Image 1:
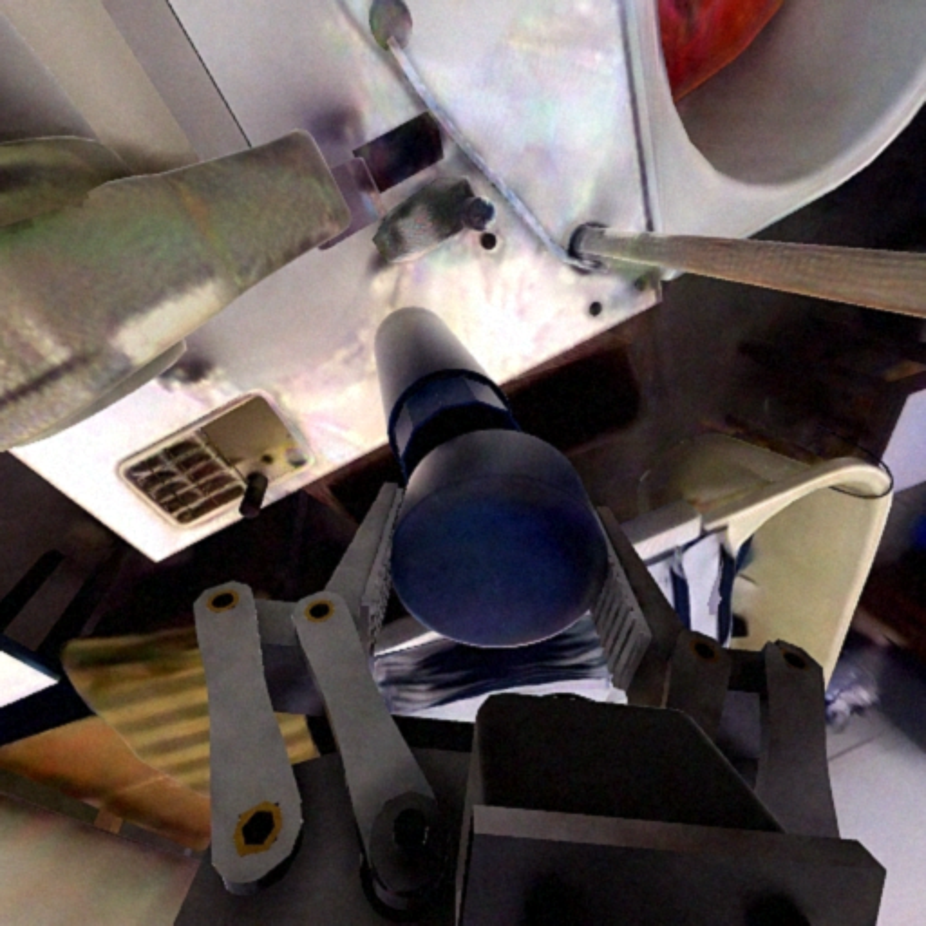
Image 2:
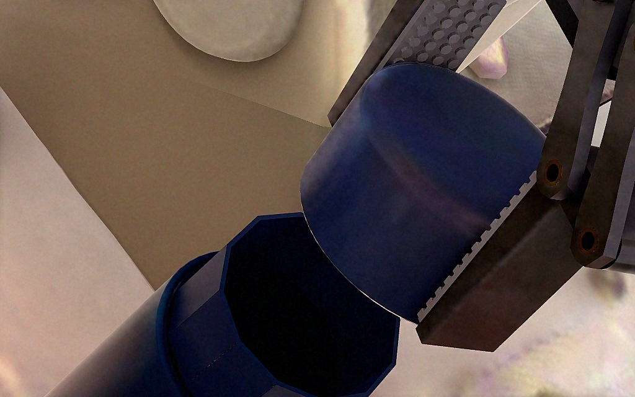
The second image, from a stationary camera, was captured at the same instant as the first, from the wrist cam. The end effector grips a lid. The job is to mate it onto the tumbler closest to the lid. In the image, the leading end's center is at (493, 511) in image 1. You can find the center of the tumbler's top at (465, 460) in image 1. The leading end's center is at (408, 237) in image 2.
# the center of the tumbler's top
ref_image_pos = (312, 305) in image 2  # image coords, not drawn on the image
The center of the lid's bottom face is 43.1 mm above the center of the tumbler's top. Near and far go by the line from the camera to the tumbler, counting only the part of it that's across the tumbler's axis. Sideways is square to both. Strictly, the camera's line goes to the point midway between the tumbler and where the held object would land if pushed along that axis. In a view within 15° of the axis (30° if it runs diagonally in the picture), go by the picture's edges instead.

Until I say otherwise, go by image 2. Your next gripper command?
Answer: Tilt the lid's tail end 11° down in the image and 11° towards the camera, pivoting on its leading end. Move the lid 2 mm up in the image and 3 mm towards the camera. Then guide it straight on.
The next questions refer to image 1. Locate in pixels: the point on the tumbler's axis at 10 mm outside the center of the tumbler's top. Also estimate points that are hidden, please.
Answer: (471, 472)
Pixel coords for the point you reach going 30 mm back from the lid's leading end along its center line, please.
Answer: (497, 566)
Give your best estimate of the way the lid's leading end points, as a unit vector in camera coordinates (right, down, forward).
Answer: [0.03, -0.46, 0.89]
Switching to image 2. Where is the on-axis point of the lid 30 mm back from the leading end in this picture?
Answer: (469, 160)
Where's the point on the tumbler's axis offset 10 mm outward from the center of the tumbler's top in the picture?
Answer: (331, 290)
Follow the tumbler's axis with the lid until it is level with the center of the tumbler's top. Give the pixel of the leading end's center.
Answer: (323, 306)
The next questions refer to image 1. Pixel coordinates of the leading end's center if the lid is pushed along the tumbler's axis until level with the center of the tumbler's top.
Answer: (466, 454)
